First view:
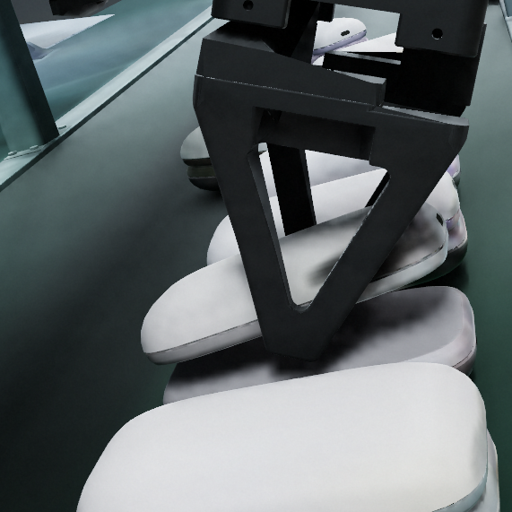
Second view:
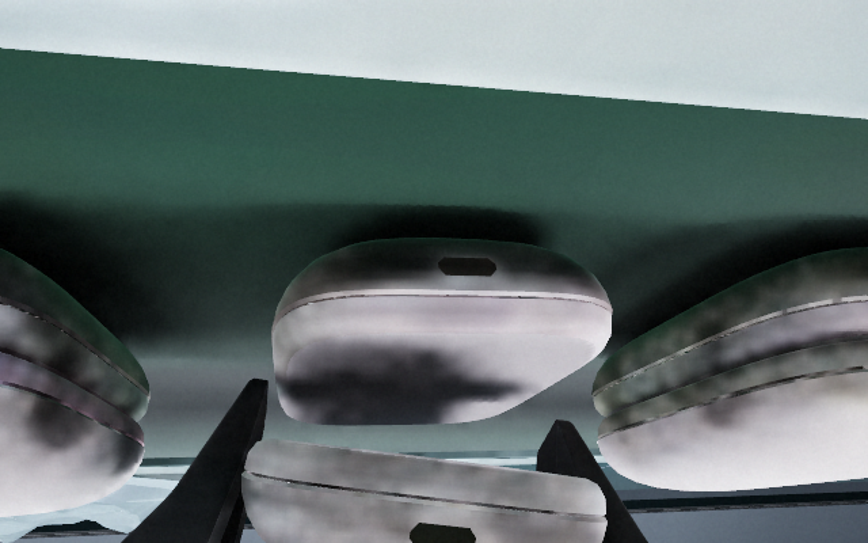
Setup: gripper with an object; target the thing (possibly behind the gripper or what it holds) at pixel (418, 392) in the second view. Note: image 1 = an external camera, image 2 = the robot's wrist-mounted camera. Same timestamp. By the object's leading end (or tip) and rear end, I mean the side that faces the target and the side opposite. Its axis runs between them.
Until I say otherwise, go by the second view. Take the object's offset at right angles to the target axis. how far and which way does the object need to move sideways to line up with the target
2.7 mm right
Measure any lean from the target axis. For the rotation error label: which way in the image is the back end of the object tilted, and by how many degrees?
Left, 9°
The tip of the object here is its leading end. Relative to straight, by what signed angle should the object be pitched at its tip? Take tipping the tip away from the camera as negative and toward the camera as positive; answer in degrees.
-6°
